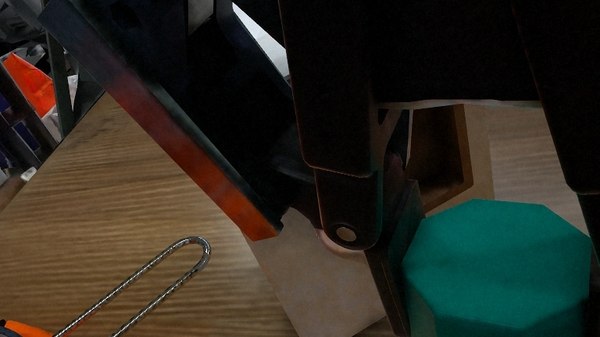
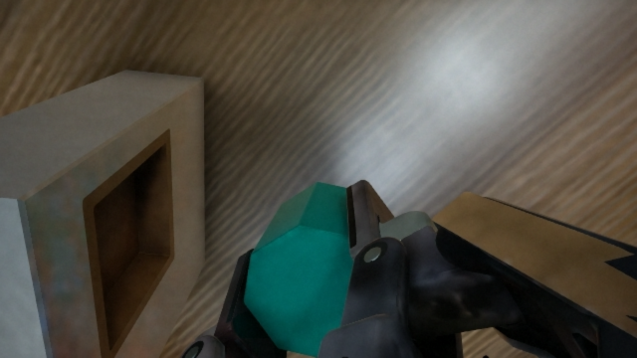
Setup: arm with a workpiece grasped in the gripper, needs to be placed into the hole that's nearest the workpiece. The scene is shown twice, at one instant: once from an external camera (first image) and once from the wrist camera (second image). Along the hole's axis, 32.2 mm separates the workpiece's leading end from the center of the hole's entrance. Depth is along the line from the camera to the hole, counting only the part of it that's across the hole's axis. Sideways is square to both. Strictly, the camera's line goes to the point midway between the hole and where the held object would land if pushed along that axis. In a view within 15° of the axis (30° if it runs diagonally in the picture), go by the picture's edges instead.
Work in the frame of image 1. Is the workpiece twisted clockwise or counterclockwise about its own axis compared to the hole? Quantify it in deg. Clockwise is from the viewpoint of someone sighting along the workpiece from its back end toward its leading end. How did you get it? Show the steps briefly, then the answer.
Across its leading end, its midline runs from [421, 282] to [483, 255]
Matched to the hole, that would run from [421, 284] to [482, 253]
So it's rolled about 6° clockwise
Answer: clockwise, 6°
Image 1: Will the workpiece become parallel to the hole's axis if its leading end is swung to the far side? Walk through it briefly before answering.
If it were straight, the workpiece would be seen about 57° from end-on
It's seen about 50° from end-on
Its back end leans 57 - 50 = 7° to the near side, so its leading end points to the far side
Answer: no
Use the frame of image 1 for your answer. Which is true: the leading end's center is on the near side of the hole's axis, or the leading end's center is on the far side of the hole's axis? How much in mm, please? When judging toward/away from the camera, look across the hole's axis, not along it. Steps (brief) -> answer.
Image 1: leading end at [452, 268], hole at [402, 160]
Image 2: leading end at [263, 248], hole at [140, 236]
Let g be the gap along the axis, d the offset away from image 1's camera, and s the offset downward in image 1
s ≈ 12.6 mm
In image 1 it looks 28.5 mm out along the axis: 0.71 g + 0.7 d - 0.04 s = 28.5
In image 2 it looks -0.2 mm across the axis (down is positive): -0.83 d + 0.55 s = -0.2
Solving: g = 32.4 mm, d = 8.6 mm
Answer: far side, 8.6 mm
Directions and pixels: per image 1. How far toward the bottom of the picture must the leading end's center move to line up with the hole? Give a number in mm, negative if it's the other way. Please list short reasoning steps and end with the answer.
Leading end at [452, 268], hole at [402, 160]
Gap along the axis ≈ 32.2 mm
Pushed straight in, it lands at [387, 203]
Its miss has a component of 41.2 px toward the bottom of the picture
Scale that way ≈ 3.27 px/mm
Offset = 41.2 / 3.27 = 12.6 mm
Answer: -12.6
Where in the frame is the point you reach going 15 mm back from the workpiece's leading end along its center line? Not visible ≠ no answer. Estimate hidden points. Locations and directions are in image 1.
[487, 306]
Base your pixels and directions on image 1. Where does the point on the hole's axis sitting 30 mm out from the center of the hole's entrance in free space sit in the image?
[467, 215]
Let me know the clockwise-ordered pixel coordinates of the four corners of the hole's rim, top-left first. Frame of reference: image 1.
[325, 134], [448, 68], [464, 182], [361, 241]
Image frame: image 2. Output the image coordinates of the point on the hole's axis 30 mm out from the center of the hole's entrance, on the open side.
[250, 247]
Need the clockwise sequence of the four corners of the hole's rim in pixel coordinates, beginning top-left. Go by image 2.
[93, 207], [166, 142], [170, 255], [109, 352]
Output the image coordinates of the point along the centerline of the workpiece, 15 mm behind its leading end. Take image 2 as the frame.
[311, 259]
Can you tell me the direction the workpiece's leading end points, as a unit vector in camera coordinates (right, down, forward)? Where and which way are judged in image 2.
[-0.98, -0.21, 0.06]
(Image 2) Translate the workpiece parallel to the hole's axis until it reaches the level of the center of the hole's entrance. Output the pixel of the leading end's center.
[159, 238]
